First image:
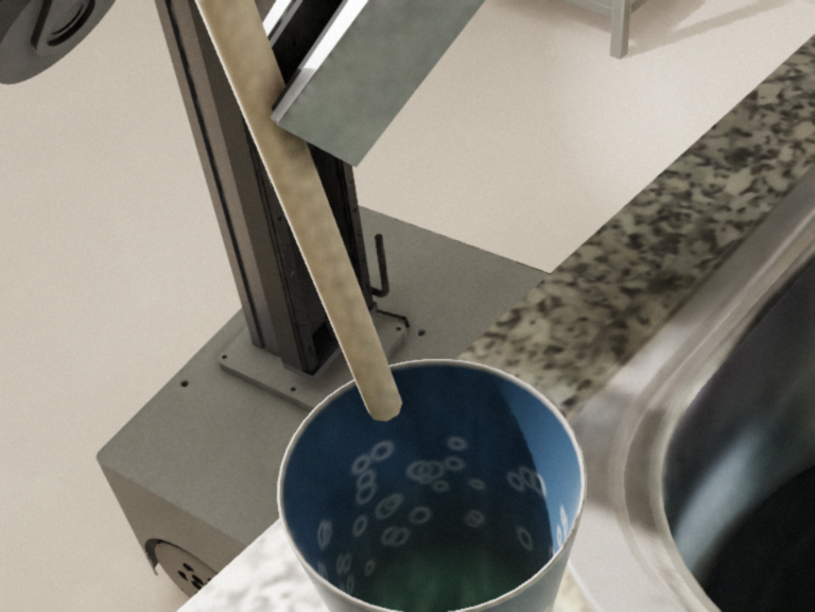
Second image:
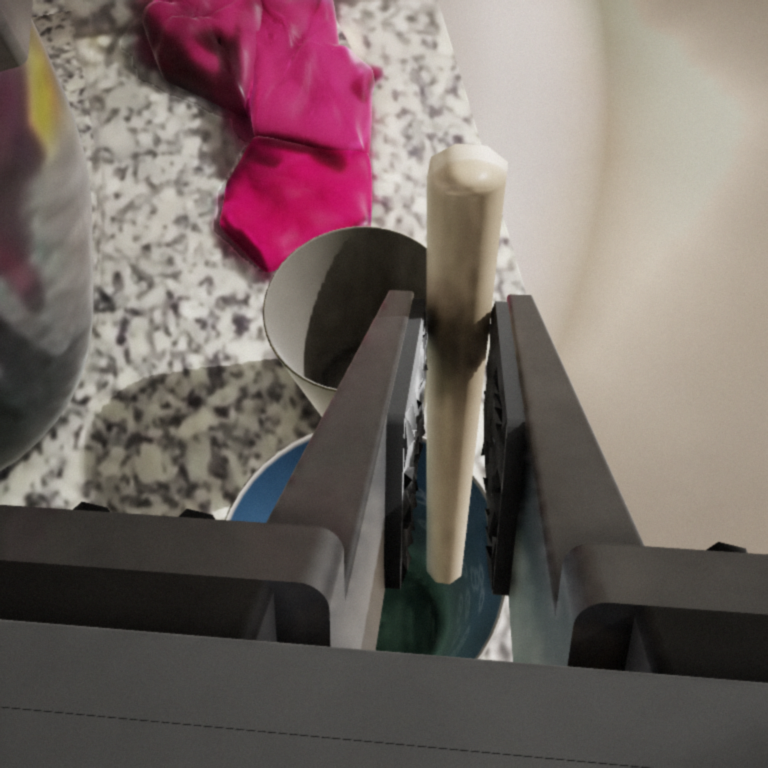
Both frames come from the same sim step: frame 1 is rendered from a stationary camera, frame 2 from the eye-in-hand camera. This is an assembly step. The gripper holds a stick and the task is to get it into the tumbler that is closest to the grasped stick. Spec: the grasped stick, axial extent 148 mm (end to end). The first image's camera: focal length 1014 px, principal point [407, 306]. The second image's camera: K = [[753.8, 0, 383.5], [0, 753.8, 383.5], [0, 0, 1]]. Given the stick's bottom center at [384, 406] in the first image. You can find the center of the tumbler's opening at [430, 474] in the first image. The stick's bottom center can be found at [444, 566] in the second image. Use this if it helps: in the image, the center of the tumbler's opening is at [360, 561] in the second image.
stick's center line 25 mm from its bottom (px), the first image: [365, 358]
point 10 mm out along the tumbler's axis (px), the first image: [427, 453]
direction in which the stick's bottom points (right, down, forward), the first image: [0.20, 0.62, 0.76]
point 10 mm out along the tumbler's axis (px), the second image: [357, 553]
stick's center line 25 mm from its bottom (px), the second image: [446, 533]
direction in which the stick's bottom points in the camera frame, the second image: [0.05, 0.55, 0.83]
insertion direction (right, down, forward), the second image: [0.05, 0.42, 0.91]
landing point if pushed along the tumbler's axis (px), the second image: [444, 570]
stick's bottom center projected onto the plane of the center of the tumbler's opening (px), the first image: [386, 417]

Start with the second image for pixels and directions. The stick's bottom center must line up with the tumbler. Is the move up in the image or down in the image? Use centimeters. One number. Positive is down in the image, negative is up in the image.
-0.30

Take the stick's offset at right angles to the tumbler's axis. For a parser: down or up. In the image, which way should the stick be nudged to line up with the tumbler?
up

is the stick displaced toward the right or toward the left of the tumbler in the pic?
toward the right

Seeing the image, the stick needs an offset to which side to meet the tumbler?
The left

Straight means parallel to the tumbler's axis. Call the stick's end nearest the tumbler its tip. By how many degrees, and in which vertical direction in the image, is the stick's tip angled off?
8° down

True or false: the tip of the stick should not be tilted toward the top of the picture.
False
